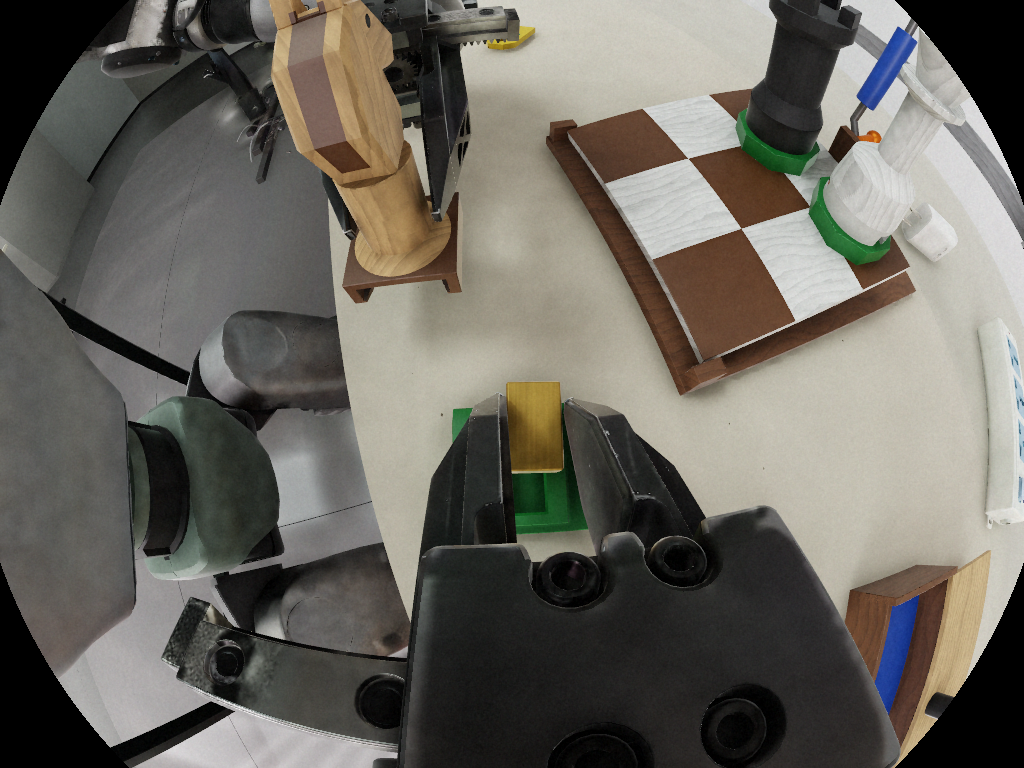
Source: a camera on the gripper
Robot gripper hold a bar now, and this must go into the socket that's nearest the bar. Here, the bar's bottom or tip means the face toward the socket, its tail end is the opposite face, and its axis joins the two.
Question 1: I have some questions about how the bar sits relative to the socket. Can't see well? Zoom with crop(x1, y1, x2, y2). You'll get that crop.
crop(420, 270, 700, 550)
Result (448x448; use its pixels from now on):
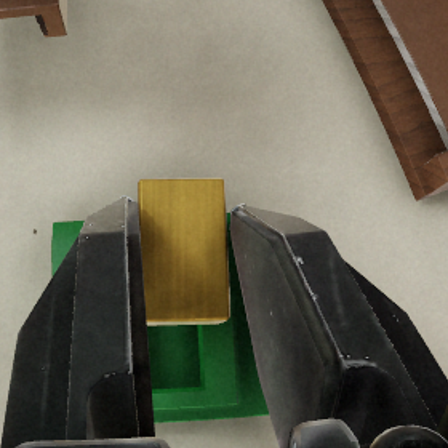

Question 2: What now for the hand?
Twist the bar 2° anticlockwise, as seen from its tail end. Shift the bar 4 mm to the left and 13 mm toward the bottom of the picture. Then guide it straight in.

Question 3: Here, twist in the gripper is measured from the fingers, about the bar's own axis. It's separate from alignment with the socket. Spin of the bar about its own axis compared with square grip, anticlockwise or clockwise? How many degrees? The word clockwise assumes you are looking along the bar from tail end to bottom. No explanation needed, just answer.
3° clockwise
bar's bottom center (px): [179, 259]
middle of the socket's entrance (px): [158, 324]
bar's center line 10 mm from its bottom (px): [182, 251]
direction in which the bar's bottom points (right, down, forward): [0.00, 0.27, 0.96]
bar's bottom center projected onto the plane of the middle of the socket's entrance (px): [179, 261]
